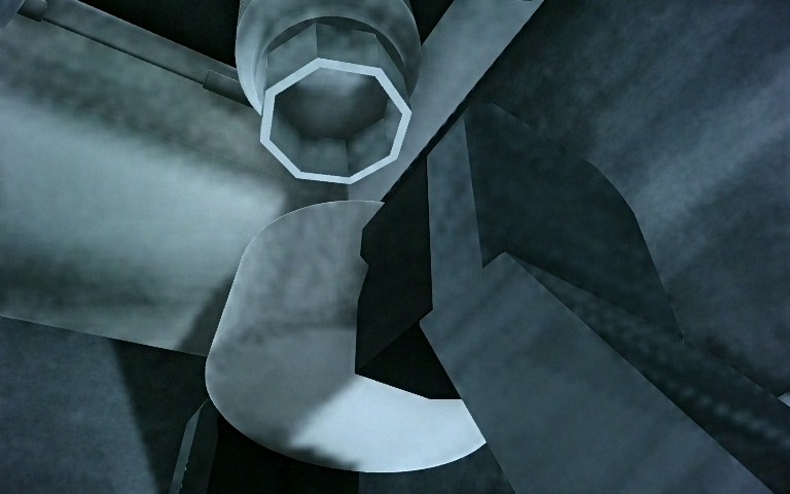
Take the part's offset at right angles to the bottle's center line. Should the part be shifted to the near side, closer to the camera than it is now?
No
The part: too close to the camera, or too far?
Too close
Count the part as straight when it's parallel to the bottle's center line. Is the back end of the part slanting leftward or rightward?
It slants leftward.
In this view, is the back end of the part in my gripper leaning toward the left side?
Yes
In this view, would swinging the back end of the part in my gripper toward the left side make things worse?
Yes
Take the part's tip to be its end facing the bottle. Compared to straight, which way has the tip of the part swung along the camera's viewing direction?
Away from the camera
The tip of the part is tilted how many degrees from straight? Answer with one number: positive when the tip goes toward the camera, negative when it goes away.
-2°
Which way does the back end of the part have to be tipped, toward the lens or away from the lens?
Away from the lens
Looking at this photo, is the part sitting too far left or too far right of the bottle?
It's sitting too far right.
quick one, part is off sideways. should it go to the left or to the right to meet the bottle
to the left
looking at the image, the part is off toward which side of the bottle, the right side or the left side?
the right side
